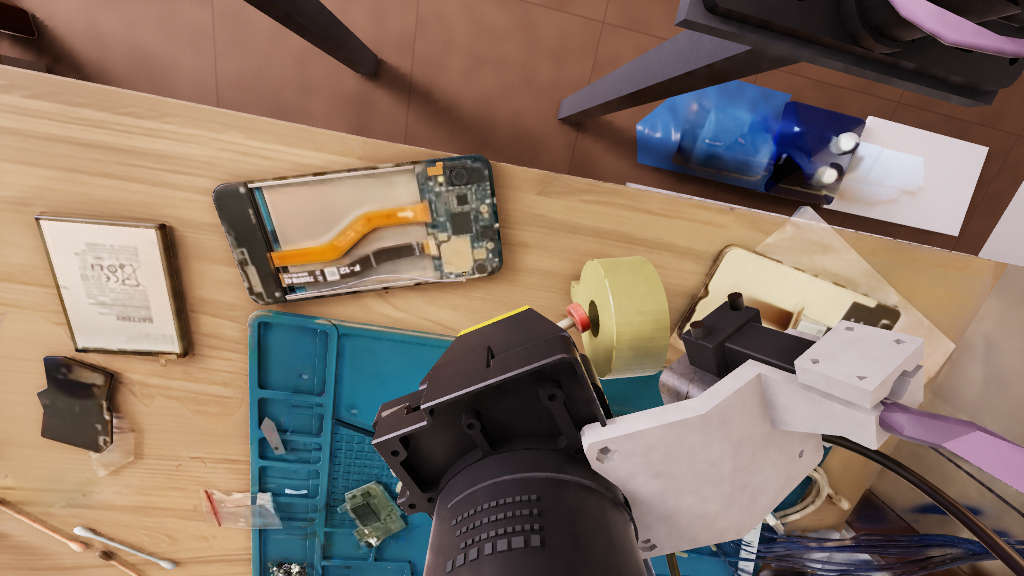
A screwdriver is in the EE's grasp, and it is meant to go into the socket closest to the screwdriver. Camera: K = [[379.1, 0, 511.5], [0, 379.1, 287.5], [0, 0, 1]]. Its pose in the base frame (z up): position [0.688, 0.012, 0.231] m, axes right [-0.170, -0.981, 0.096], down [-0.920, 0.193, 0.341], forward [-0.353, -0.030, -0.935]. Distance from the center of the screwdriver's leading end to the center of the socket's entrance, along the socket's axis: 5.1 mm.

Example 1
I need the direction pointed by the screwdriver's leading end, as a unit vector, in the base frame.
[0.24, -0.96, -0.16]

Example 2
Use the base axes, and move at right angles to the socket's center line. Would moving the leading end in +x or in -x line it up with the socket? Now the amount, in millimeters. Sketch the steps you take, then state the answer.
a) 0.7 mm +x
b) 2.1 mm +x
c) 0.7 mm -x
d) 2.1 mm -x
Move down in the image ≈ 2.4 mm, along [-0.89, 0.11, 0.43]
Move away from the camera ≈ 0.0 mm, along [-0.43, 0.05, -0.90]
x: 2.4 × -0.89 + 0.0 × -0.43 = -2.1 mm
Answer: d

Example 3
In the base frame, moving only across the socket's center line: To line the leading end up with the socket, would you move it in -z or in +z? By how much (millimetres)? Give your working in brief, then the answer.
Move down in the image ≈ 2.4 mm, along [-0.89, 0.11, 0.43]
Move away from the camera ≈ 0.0 mm, along [-0.43, 0.05, -0.90]
z: 2.4 × 0.43 + 0.0 × -0.9 = 1.0 mm
Answer: +z, 1.0 mm

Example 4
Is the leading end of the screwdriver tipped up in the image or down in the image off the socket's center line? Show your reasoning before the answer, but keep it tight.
Leading end at [583, 315]
10 mm back along its center line: [567, 323]
If it were straight, that would be at [565, 316]
The difference has a component of 7.5 px down in the image
At about 1.89 px/mm, that's 7.5 / 1.89 = 4.0 mm
Its back end leans asin(4.0 / 10) = 24° that way, so its leading end points up in the image
Answer: up

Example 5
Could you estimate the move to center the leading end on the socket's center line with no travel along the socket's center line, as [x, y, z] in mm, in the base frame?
[-2.1, 0.3, 1.0]

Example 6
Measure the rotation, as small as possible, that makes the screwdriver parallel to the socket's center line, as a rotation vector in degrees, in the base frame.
[-9, 1, -21]

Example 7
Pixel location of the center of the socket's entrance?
[593, 318]

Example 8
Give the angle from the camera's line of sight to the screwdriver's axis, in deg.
77°

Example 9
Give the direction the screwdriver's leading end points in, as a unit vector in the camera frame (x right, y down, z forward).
[0.88, -0.46, 0.09]

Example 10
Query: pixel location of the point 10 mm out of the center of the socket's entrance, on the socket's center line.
[575, 320]

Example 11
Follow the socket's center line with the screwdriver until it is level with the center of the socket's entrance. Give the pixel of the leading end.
[593, 314]

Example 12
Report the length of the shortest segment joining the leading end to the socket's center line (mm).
2.4 mm
